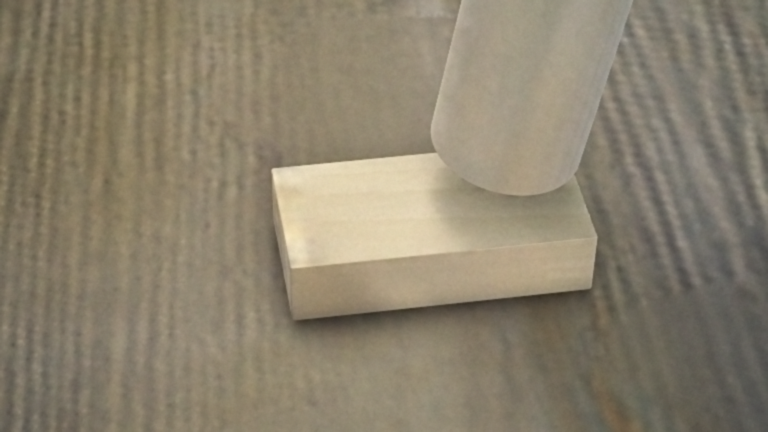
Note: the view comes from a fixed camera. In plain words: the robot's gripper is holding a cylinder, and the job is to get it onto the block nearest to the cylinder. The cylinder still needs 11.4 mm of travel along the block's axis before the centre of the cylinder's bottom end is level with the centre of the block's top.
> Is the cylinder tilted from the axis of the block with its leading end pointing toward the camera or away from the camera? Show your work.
If it were straight, the cylinder would be seen about 50° from end-on
It's seen about 49° from end-on
Its back end leans 50 - 49 = 1° toward the camera, so its leading end points away from the camera
Final answer: away

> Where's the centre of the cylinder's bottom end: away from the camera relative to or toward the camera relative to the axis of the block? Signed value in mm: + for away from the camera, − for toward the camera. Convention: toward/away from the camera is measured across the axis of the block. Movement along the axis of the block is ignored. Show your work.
Leading end at [505, 141], block at [431, 201]
Gap along the axis ≈ 11.4 mm
Pushed straight on, it lands at [502, 185]
Its miss has a component of 20.1 px away from the camera
Scale that way ≈ 3.34 px/mm
Offset = 20.1 / 3.34 = 6.0 mm
Final answer: 6.0

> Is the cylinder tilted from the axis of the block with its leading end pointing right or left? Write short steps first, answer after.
Leading end at [505, 141]
30 mm back along its center line: [540, 22]
If it were straight, that would be at [515, 16]
The difference has a component of 25.1 px right
At about 5.46 px/mm, that's 25.1 / 5.46 = 4.6 mm
Its back end leans asin(4.6 / 30) = 9° that way, so its leading end points left
Final answer: left

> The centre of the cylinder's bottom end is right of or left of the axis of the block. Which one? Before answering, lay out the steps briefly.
Leading end at [505, 141], block at [431, 201]
Gap along the axis ≈ 11.4 mm
Pushed straight on, it lands at [502, 185]
Its miss has a component of 69.7 px right
Scale that way ≈ 5.05 px/mm
Offset = 69.7 / 5.05 = 13.8 mm
Final answer: right
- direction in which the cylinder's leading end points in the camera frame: [-0.16, 0.70, 0.70]
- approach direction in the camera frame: [-0.01, 0.74, 0.67]
